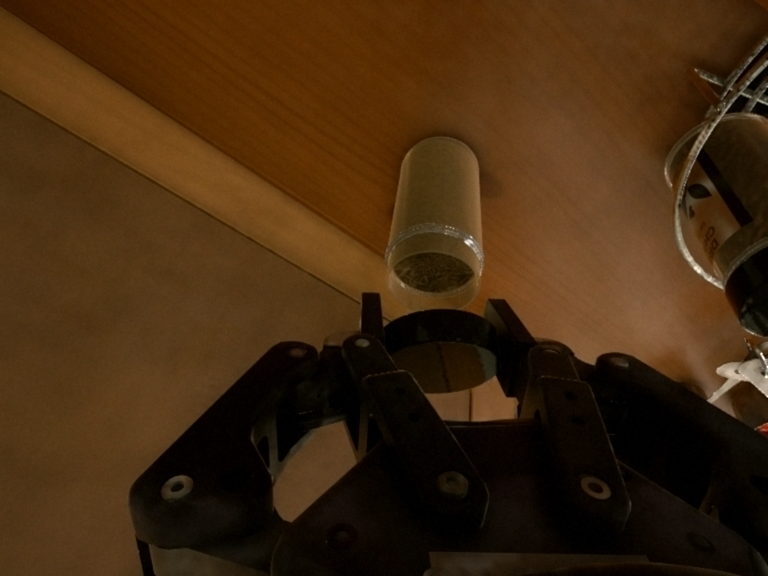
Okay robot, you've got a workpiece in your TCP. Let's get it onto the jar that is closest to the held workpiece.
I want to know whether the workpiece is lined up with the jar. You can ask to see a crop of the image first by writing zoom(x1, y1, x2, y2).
zoom(360, 230, 560, 430)
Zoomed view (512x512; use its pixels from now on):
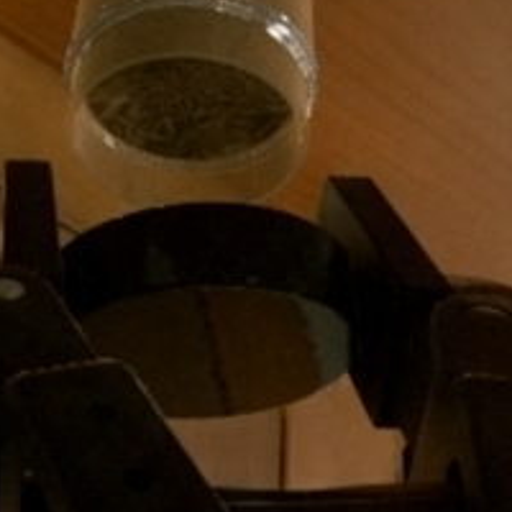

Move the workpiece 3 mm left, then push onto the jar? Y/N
No. Tilt the workpiece's rear end 7° left and 7° to the near side, pivoting on its leading end. Then make that move, and slide it straight on.
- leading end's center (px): (195, 283)
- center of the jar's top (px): (185, 141)
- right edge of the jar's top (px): (309, 147)
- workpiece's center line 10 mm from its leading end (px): (200, 345)
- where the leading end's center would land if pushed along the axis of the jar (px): (202, 139)
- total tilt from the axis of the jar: 9°
